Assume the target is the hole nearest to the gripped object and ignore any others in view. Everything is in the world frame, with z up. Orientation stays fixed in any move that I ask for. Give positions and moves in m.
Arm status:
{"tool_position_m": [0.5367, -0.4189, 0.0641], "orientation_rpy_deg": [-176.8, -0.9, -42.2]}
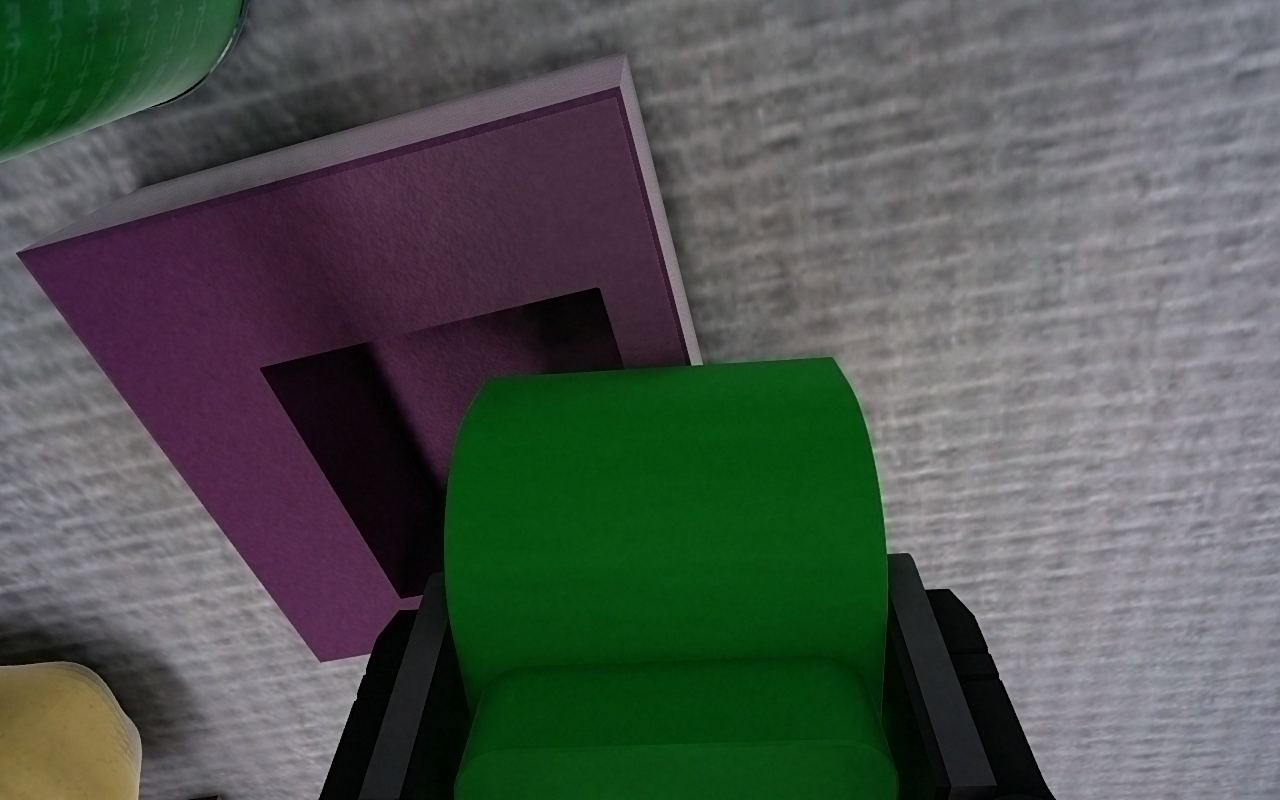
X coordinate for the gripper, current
0.5367
